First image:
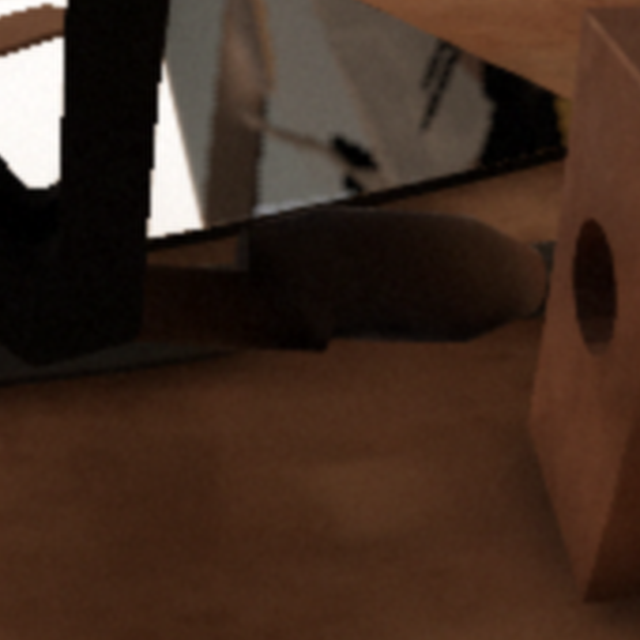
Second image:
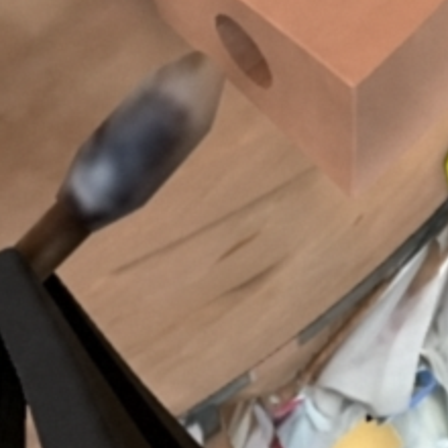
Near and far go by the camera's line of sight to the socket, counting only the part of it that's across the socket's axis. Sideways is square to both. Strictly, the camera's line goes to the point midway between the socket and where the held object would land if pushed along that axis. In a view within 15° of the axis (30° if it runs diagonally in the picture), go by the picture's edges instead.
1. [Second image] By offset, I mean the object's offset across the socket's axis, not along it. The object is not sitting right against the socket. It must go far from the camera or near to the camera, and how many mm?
Far from the camera, by 2.4 mm.
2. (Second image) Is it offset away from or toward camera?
Toward
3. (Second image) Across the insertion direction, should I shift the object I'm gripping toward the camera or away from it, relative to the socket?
I should shift it away from the camera.
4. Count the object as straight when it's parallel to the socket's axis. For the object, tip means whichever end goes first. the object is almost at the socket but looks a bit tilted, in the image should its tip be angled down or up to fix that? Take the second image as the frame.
its tip should be angled down.
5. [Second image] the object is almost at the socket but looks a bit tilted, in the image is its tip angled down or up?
its tip is angled up.
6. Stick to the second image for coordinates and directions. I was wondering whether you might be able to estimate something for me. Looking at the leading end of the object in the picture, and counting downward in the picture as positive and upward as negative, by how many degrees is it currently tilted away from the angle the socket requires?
-13°
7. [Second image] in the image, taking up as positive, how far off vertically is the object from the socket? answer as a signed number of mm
+2.2 mm
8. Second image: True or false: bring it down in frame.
True
